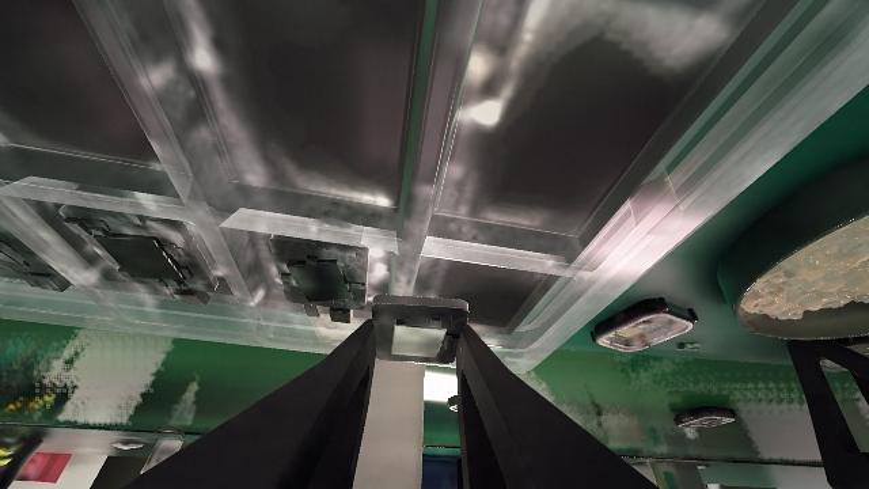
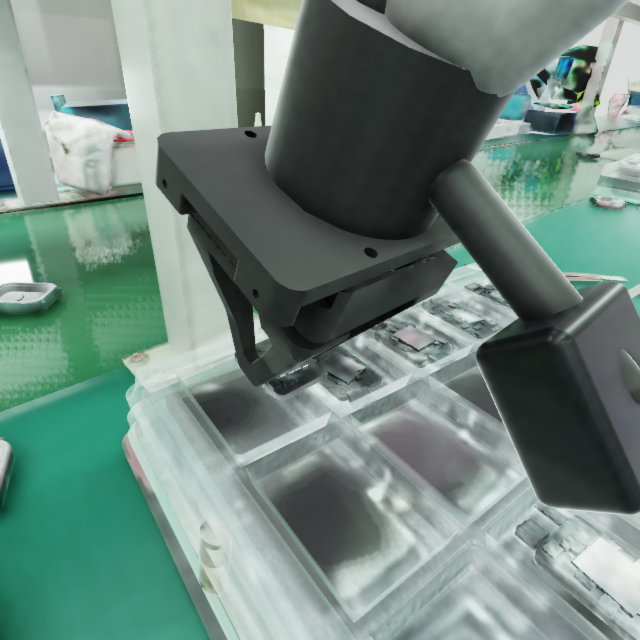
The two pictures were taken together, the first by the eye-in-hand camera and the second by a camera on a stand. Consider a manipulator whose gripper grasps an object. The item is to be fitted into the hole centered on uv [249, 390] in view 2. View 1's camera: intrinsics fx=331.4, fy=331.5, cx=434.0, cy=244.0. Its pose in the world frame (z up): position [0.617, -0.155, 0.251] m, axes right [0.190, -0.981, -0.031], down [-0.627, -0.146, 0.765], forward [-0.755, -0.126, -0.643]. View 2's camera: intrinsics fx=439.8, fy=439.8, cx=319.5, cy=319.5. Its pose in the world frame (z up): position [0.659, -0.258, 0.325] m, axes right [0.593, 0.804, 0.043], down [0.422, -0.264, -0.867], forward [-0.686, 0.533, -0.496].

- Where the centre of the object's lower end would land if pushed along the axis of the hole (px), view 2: [280, 374]
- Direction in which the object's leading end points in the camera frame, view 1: [0.02, -0.72, 0.69]
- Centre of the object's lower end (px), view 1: [417, 328]
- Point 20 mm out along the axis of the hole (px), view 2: [247, 353]
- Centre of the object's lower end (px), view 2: [280, 367]

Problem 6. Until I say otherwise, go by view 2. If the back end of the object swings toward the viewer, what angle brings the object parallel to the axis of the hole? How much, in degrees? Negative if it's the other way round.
-3

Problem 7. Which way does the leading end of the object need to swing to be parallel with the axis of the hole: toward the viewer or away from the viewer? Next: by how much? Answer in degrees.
Toward, 3°

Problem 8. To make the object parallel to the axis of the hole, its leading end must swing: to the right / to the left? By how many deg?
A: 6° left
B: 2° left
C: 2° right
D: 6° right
C

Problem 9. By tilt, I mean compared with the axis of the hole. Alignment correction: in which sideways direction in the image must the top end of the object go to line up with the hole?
Left
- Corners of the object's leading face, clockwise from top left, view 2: [232, 358], [279, 338], [329, 376], [280, 403]
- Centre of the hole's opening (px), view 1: [471, 321]
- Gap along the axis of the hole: 4 mm
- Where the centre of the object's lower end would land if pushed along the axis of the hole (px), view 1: [418, 318]

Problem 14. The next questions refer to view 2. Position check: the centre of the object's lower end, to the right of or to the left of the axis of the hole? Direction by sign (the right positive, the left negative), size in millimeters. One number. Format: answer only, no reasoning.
15

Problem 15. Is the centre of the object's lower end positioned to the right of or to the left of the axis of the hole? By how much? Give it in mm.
Right, 15 mm

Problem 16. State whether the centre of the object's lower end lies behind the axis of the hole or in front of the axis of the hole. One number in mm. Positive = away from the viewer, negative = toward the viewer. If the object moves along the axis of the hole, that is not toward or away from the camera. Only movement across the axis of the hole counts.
11

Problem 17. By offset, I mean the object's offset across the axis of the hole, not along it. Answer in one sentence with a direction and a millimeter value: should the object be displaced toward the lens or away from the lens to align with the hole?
It should be displaced 11 mm toward the lens.

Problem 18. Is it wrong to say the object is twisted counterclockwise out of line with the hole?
No
